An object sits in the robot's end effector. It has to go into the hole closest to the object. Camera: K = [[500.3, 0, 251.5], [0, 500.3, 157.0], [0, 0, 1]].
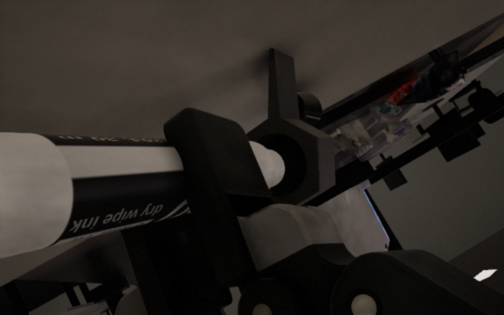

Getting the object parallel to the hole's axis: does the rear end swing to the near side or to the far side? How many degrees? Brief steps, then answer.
Leading end at [267, 168]
50 mm back along its center line: [173, 177]
If it were straight, that would be at [184, 181]
The difference has a component of 10.9 px to the far side
At about 3.85 px/mm, that's 10.9 / 3.85 = 2.8 mm
Its rear end leans asin(2.8 / 50) = 3° that way, so its leading end points to the near side
Final answer: 3° to the near side
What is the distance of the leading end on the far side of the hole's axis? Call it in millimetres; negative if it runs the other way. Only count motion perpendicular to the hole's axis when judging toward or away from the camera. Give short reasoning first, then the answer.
Leading end at [267, 168], hole at [275, 165]
Gap along the axis ≈ 14.9 mm
Pushed straight in, it lands at [283, 165]
Its miss has a component of 7.5 px to the near side
Scale that way ≈ 2.74 px/mm
Offset = 7.5 / 2.74 = 2.7 mm
Final answer: -2.7
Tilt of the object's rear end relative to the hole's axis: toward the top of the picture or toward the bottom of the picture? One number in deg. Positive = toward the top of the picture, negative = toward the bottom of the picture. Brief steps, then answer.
Leading end at [267, 168]
50 mm back along its center line: [173, 177]
If it were straight, that would be at [184, 181]
The difference has a component of 5.0 px toward the top of the picture
At about 4.49 px/mm, that's 5.0 / 4.49 = 1.1 mm
Its rear end leans asin(1.1 / 50) = 1° that way, so its leading end points toward the bottom of the picture
Final answer: +1
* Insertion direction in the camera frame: [0.40, -0.04, 0.92]
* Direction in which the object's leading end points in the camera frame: [0.45, -0.02, 0.89]
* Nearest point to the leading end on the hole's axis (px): [258, 167]
